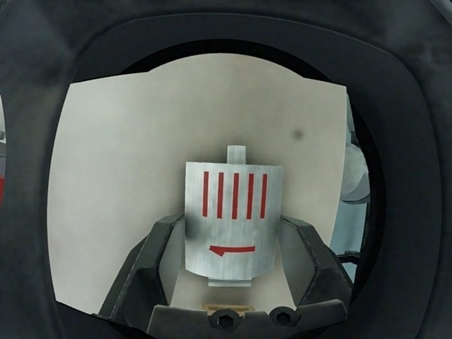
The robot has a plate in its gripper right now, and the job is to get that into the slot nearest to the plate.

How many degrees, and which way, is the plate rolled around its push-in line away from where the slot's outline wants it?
4° clockwise.

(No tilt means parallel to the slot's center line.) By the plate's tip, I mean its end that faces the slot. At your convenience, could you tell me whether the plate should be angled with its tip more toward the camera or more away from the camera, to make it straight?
Toward

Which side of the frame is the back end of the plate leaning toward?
Left

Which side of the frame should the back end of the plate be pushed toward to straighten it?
Right

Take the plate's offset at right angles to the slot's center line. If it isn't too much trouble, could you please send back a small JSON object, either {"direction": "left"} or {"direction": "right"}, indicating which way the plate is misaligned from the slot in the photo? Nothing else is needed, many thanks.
{"direction": "left"}

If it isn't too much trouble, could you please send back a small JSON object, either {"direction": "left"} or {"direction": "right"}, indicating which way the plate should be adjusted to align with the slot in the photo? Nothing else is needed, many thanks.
{"direction": "right"}

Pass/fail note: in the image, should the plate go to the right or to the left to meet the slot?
To the right
